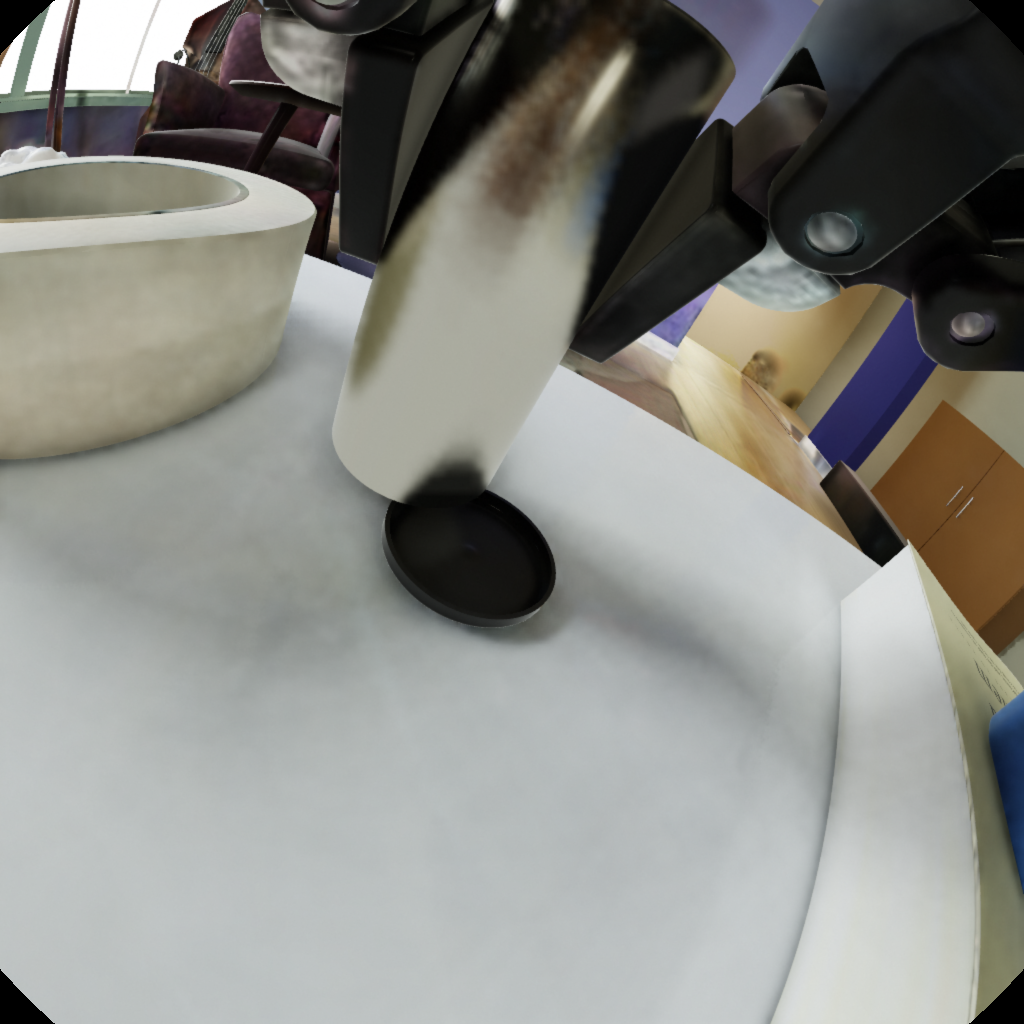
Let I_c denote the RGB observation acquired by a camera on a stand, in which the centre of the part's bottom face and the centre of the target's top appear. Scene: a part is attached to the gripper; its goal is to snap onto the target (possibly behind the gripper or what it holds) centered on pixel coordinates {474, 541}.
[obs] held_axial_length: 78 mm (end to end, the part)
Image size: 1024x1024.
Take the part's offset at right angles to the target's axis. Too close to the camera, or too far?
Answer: Too far.
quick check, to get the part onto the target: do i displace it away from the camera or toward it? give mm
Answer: toward the camera, 11.1 mm
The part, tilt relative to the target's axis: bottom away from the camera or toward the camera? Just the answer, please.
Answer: Away
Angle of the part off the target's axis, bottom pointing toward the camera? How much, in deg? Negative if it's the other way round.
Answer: -6.0
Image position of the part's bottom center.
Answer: (415, 442)
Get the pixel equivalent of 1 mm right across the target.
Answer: 5.6
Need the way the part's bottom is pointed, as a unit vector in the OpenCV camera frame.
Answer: [-0.41, 0.63, 0.66]
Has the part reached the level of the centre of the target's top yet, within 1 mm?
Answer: No
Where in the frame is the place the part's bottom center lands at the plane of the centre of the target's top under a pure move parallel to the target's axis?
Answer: (405, 468)
